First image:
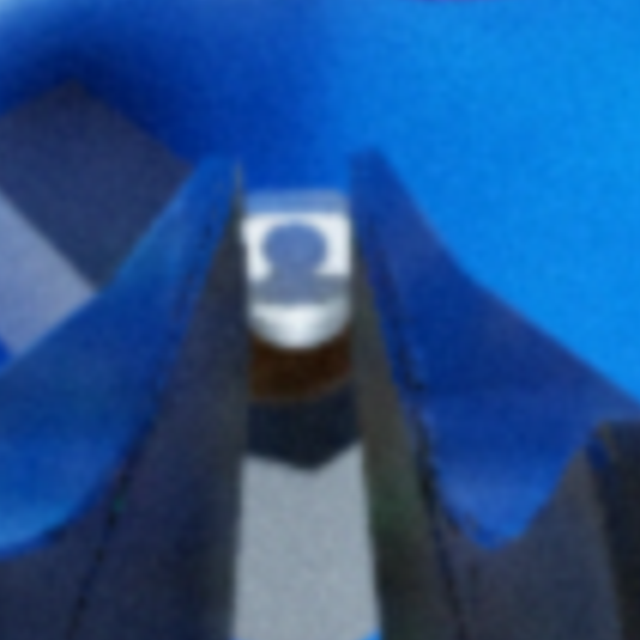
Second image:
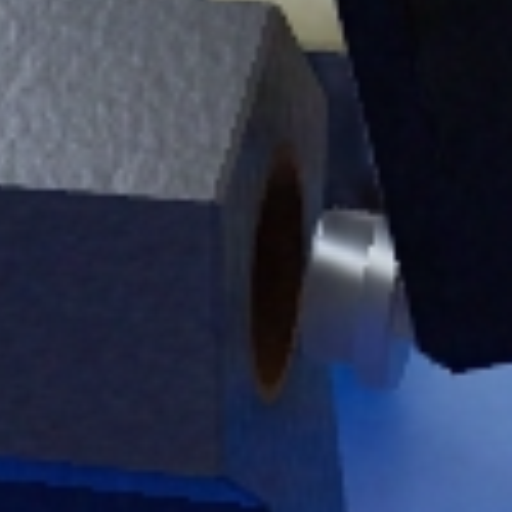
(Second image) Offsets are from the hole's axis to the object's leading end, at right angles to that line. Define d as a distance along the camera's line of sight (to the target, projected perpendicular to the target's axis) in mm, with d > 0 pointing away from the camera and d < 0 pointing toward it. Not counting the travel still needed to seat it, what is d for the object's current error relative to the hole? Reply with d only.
-2

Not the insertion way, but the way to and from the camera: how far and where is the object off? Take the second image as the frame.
2 mm too close to the camera

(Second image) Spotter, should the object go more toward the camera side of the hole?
No

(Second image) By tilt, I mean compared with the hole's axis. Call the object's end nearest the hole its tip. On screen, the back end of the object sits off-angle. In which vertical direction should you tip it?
Up

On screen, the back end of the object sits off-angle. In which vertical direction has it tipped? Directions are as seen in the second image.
Down

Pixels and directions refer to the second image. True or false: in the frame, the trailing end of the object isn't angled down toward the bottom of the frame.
False
